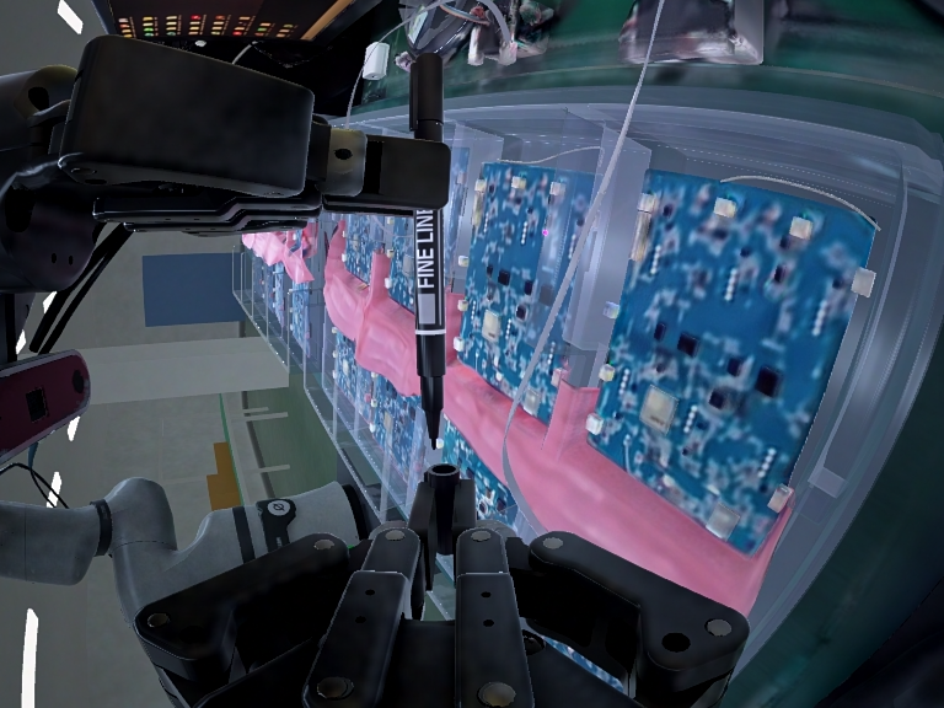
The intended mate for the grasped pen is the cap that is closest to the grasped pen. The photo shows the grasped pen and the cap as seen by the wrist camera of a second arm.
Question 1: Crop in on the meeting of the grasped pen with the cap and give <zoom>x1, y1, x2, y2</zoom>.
<zoom>380, 360, 520, 500</zoom>
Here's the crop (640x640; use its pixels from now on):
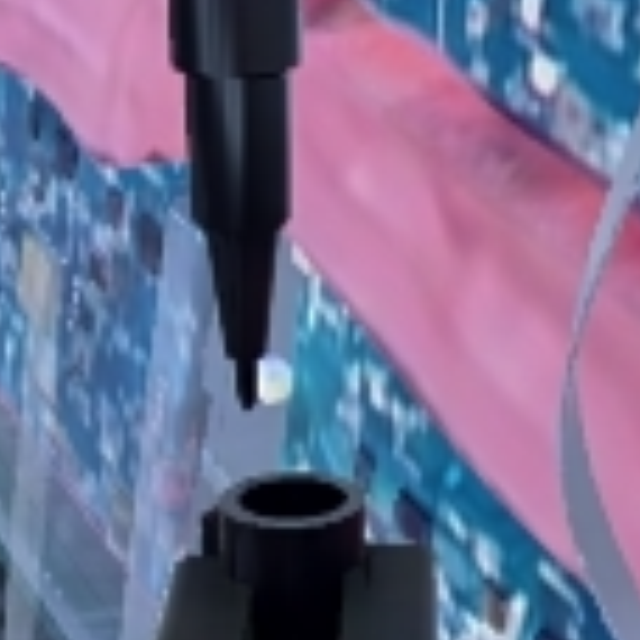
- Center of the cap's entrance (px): (292, 499)
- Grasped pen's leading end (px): (248, 410)
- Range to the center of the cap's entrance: 16.0 cm
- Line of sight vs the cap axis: 67 degrees
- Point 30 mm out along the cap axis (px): (278, 105)
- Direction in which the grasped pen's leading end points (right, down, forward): [0.01, 0.99, 0.15]
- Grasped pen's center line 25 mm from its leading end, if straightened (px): (235, 84)
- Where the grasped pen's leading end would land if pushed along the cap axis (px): (251, 482)
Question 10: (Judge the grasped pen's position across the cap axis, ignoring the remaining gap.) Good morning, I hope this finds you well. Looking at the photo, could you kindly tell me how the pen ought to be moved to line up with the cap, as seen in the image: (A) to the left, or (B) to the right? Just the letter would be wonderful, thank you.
B
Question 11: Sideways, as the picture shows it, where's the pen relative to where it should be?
Too far left
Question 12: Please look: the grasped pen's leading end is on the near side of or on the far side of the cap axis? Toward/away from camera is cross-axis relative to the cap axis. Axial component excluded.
Far side
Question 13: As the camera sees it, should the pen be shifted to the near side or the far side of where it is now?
the near side
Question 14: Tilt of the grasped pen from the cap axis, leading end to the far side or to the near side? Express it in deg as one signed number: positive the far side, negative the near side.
0
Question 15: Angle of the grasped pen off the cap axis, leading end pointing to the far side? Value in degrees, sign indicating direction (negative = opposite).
0
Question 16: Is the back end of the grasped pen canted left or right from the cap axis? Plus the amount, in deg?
0 degrees
